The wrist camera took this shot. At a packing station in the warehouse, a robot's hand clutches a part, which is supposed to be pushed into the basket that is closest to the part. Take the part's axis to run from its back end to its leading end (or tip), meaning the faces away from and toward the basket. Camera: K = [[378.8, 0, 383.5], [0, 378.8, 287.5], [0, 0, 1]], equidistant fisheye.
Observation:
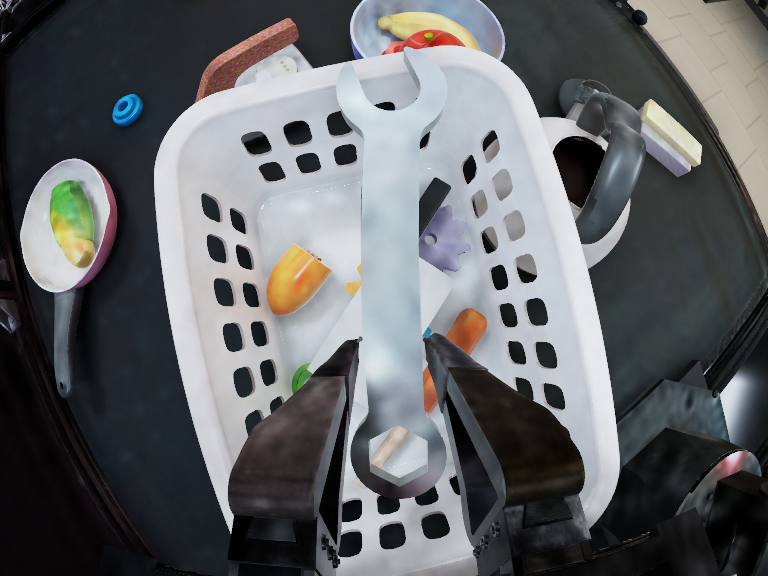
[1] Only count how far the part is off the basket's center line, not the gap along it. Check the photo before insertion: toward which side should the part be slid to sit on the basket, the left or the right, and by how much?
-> The left, 3 mm
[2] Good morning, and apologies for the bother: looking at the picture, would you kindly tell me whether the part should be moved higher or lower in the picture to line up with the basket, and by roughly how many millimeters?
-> Lower, by 24 mm
